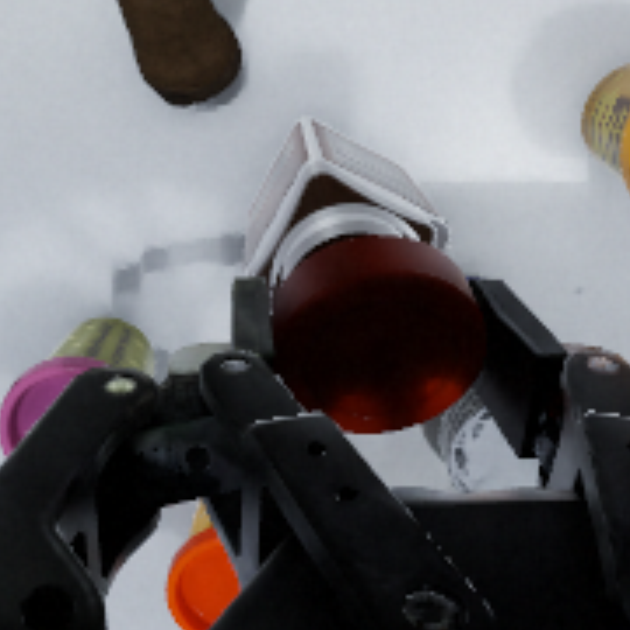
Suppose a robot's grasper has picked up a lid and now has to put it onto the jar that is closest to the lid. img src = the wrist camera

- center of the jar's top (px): (355, 302)
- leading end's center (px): (368, 319)
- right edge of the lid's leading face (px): (471, 293)
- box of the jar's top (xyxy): [272, 221, 441, 378]
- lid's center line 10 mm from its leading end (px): (376, 350)
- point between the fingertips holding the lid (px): (361, 312)
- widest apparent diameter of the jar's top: 170 px
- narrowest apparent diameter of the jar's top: 155 px
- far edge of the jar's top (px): (377, 375)
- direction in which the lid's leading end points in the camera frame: [-0.02, -0.59, 0.81]
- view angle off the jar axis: 23 deg
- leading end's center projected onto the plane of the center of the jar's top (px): (364, 306)
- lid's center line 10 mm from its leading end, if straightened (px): (374, 339)

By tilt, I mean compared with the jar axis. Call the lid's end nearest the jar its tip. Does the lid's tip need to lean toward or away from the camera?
It needs to lean away from the camera.

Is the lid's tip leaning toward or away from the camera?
It's leaning toward the camera.

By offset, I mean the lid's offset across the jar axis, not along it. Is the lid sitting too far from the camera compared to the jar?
Yes

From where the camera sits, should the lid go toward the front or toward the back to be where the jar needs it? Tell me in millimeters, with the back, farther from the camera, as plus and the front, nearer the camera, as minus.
-1.5 mm
